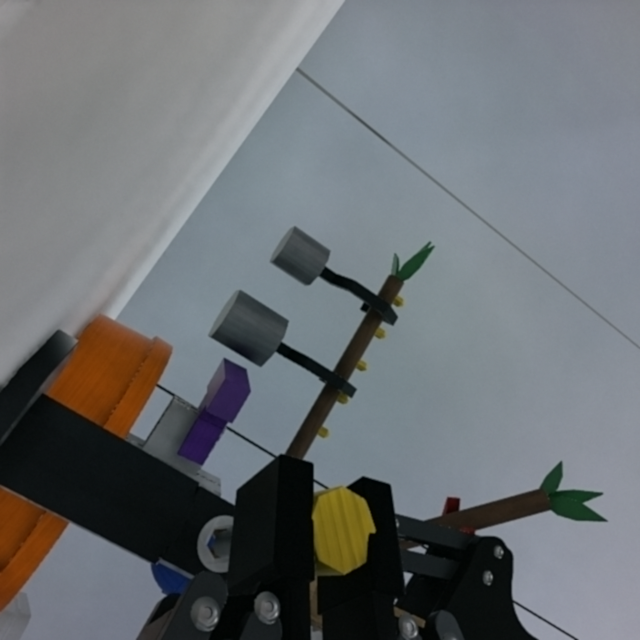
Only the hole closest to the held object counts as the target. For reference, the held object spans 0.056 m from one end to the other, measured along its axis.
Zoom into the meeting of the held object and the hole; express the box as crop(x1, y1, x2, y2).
crop(170, 500, 280, 610)
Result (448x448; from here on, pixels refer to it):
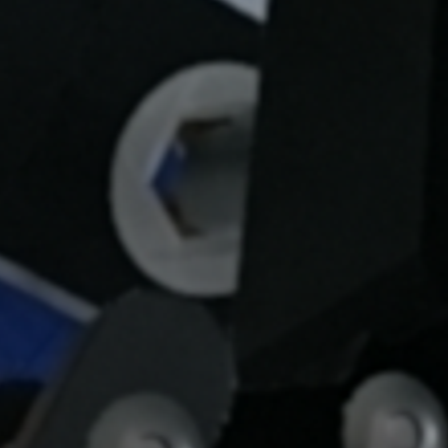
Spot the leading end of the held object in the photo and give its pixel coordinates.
[195, 184]
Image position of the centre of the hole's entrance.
[216, 177]
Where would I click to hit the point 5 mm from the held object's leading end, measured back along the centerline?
[228, 180]
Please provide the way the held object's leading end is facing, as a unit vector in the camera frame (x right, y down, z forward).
[-0.54, 0.36, 0.76]
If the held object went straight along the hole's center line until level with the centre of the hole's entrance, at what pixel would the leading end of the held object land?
[169, 181]
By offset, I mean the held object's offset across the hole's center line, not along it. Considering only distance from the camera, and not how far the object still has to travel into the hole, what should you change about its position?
Move it farther from the camera
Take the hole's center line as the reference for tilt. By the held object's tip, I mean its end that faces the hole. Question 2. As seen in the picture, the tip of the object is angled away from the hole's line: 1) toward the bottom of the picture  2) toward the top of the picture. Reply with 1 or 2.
1
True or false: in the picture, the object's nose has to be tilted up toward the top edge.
True
